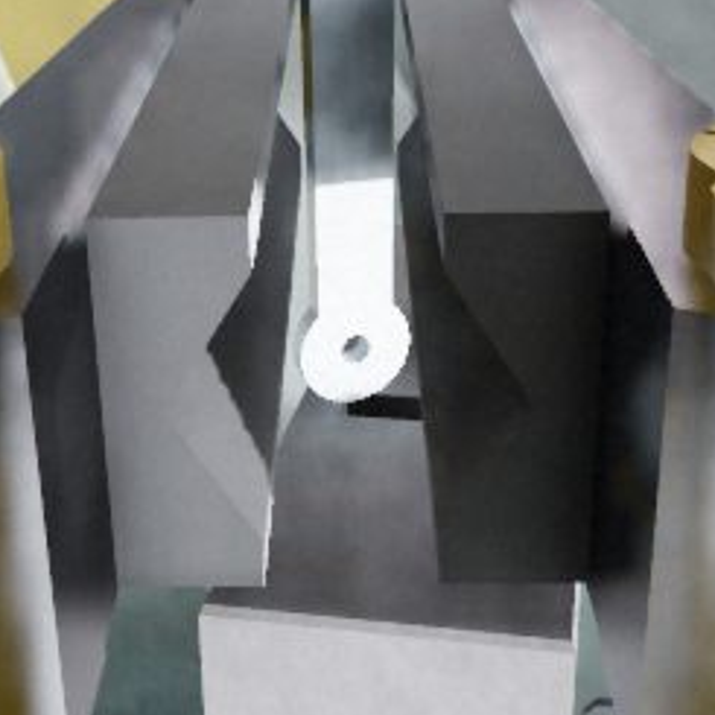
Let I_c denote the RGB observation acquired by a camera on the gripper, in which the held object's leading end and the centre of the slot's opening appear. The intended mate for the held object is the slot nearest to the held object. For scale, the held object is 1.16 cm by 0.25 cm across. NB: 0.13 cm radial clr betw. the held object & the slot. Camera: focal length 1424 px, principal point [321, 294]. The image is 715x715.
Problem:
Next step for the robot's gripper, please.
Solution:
Swing the held object's tail end 4° farther from the camera, pivoting on its leading end. Roll it 33° clockwise, as seen from its tail end. Shift the held object 6.2 mm right and 2.8 mm closer to the camera. Then push it straight in.

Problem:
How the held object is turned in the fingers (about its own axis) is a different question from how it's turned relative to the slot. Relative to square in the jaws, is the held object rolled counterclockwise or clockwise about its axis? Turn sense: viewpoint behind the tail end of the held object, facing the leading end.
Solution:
Counterclockwise
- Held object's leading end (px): [351, 394]
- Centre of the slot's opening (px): [413, 408]
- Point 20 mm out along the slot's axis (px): [414, 217]
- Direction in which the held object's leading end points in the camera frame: [0.02, 0.90, 0.44]

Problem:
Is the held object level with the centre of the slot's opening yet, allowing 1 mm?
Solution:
Yes
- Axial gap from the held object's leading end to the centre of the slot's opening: 0.2 mm
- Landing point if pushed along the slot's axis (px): [351, 395]
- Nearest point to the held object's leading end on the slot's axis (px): [413, 407]
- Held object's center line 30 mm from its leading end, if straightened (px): [349, 105]
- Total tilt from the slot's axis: 4°
